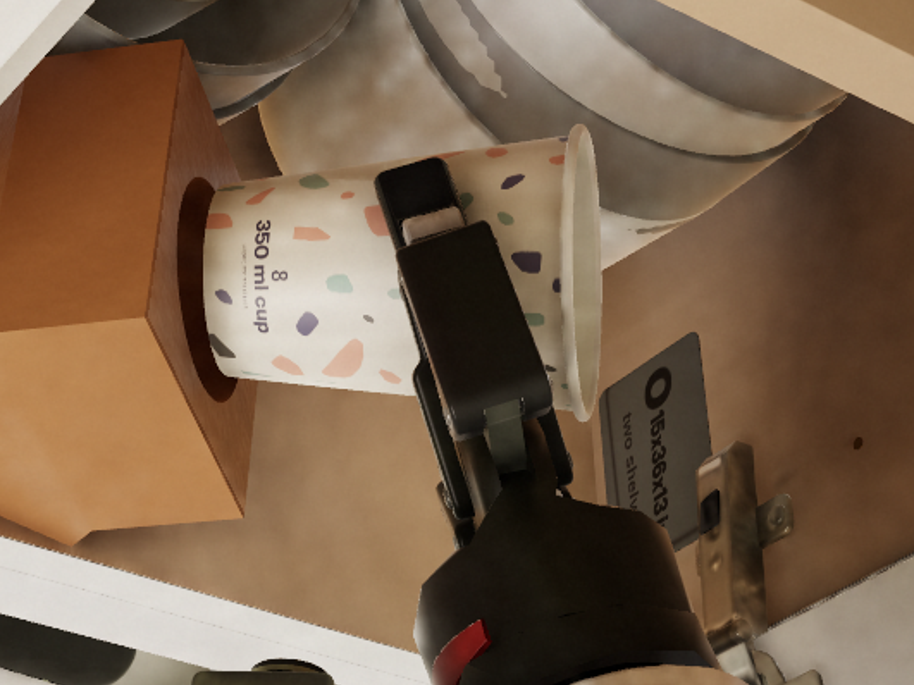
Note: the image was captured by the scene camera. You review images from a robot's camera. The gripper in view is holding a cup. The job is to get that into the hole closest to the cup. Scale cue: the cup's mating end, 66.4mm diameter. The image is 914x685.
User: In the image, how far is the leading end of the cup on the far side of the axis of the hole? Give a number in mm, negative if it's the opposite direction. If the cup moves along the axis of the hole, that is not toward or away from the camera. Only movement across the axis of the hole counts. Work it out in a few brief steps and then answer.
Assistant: Leading end at (227,280), hole at (211,290)
Gap along the axis ≈ 4.6 mm
Pushed straight in, it lands at (212,282)
Its miss has a component of 2.3 px away from the camera
Scale that way ≈ 0.88 px/mm
Offset = 2.3 / 0.88 = 2.6 mm
So: +2.6
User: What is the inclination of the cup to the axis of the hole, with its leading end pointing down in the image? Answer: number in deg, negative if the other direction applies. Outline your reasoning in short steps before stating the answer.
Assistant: Leading end at (227,280)
50 mm back along its center line: (386,278)
If it were straight, that would be at (385,263)
The difference has a component of 14.2 px down in the image
At about 3.3 px/mm, that's 14.2 / 3.3 = 4.3 mm
Its rear end leans asin(4.3 / 50) = 5° that way, so its leading end points up in the image
So: -5
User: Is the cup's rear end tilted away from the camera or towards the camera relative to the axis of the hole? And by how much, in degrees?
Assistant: away, 1°
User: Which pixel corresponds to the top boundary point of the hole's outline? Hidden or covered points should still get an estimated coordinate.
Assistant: (199,176)
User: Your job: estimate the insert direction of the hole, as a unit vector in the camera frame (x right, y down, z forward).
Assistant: [-0.97, 0.09, 0.23]
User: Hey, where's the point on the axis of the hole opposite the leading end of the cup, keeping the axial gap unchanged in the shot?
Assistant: (225,288)
